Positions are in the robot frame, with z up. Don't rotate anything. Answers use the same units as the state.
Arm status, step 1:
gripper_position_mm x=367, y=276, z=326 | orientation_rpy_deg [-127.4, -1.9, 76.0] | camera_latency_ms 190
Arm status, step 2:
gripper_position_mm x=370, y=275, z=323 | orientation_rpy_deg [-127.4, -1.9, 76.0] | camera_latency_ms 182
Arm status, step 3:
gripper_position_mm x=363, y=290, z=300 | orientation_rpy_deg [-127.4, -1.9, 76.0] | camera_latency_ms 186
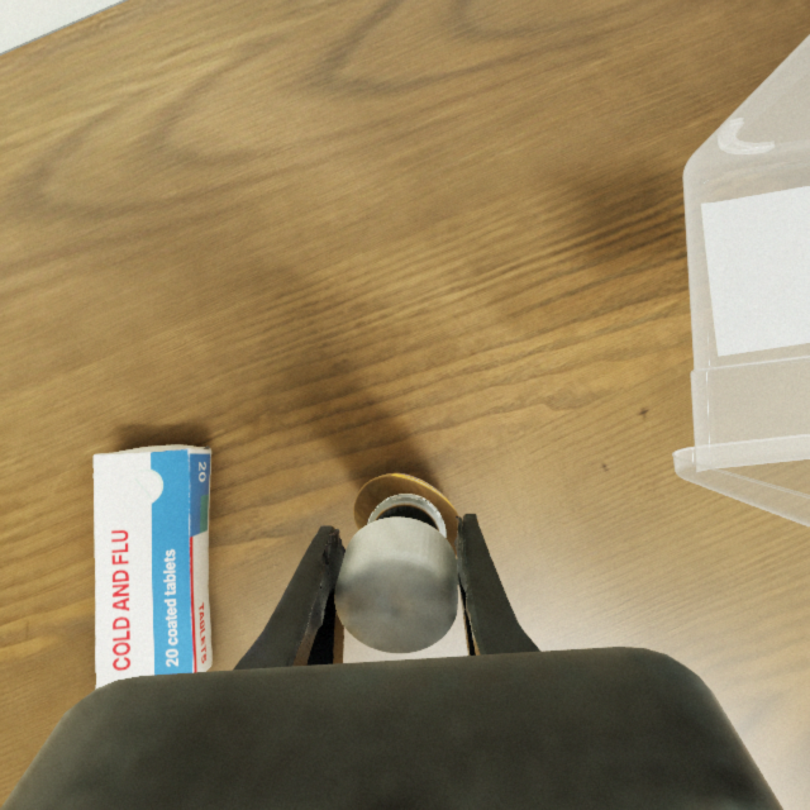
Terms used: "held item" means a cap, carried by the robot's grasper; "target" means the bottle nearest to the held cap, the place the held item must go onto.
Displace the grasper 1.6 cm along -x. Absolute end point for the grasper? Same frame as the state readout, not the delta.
x=347, y=290, z=300
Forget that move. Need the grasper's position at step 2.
x=370, y=275, z=323
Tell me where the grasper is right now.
x=363, y=290, z=300
